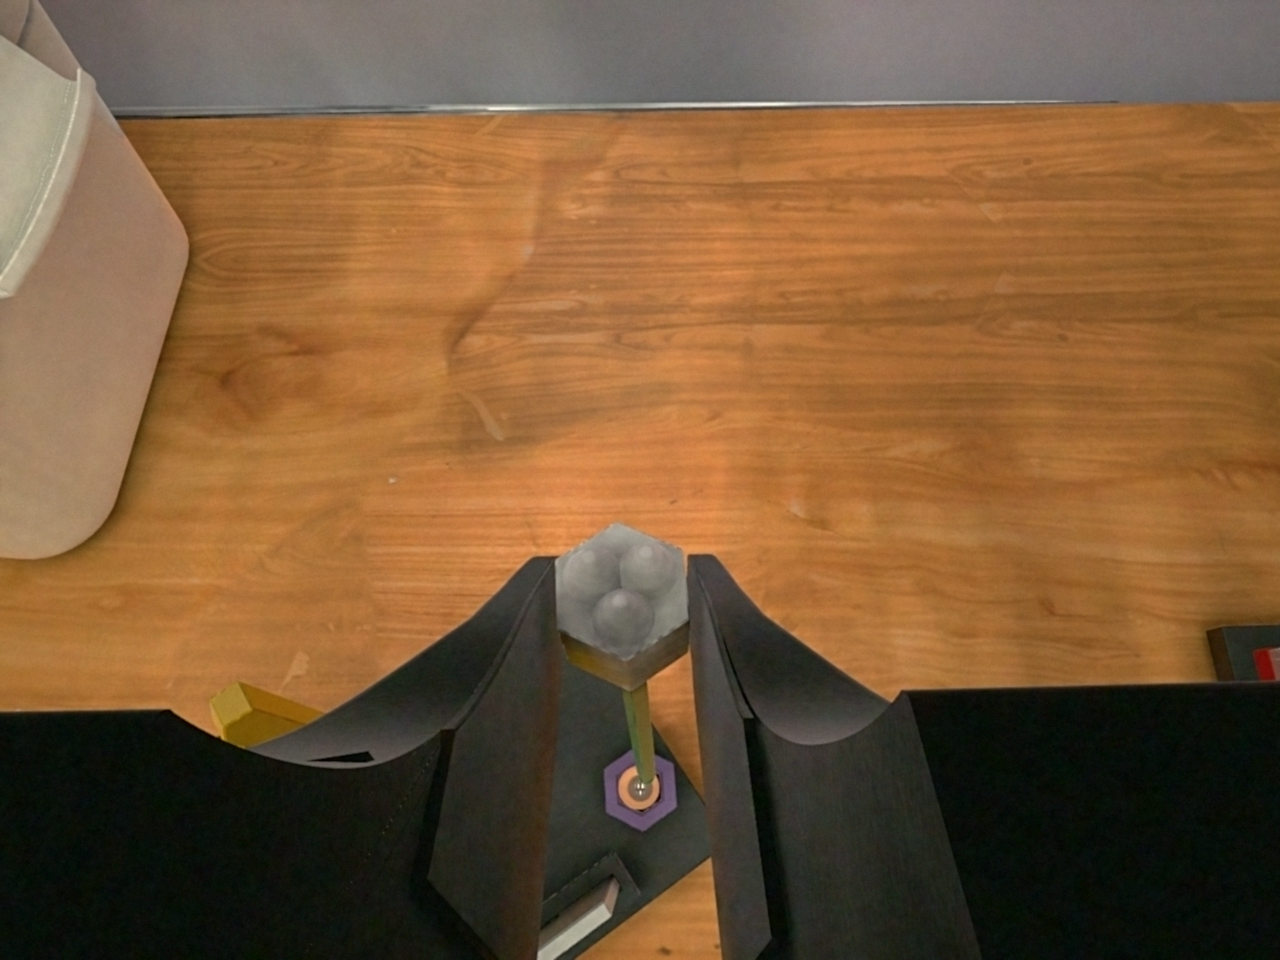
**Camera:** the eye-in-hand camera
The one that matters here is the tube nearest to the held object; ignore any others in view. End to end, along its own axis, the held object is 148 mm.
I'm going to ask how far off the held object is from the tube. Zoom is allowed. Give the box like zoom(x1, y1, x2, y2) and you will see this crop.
zoom(580, 740, 690, 850)
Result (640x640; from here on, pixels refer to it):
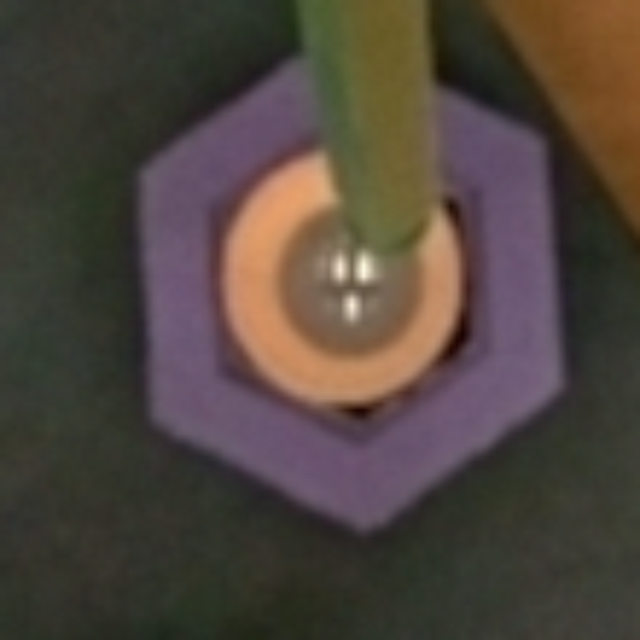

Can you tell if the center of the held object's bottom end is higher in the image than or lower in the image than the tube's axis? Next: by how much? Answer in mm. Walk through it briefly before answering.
Leading end at (388, 217), tube at (342, 276)
Gap along the axis ≈ 24.0 mm
Pushed straight in, it lands at (388, 225)
Its miss has a component of 51.1 px up in the image
Scale that way ≈ 19.8 px/mm
Offset = 51.1 / 19.8 = 2.6 mm
Final answer: 2.6 mm higher

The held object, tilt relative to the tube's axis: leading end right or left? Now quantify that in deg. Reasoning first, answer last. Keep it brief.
Leading end at (388, 217)
30 mm back along its center line: (370, 84)
If it were straight, that would be at (389, 206)
The difference has a component of 18.6 px left
At about 22.86 px/mm, that's 18.6 / 22.86 = 0.8 mm
Its back end leans asin(0.8 / 30) = 2° that way, so its leading end points right
Final answer: 2° right

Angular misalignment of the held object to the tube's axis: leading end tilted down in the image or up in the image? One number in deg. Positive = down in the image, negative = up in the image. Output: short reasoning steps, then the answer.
Leading end at (388, 217)
30 mm back along its center line: (370, 84)
If it were straight, that would be at (389, 206)
The difference has a component of 122.3 px up in the image
At about 24.04 px/mm, that's 122.3 / 24.04 = 5.1 mm
Its back end leans asin(5.1 / 30) = 10° that way, so its leading end points down in the image
Final answer: 10
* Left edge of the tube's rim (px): (242, 276)
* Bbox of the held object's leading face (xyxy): [345, 172, 432, 263]
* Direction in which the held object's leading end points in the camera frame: [0.03, 0.49, 0.87]
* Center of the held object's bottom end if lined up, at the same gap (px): (338, 273)
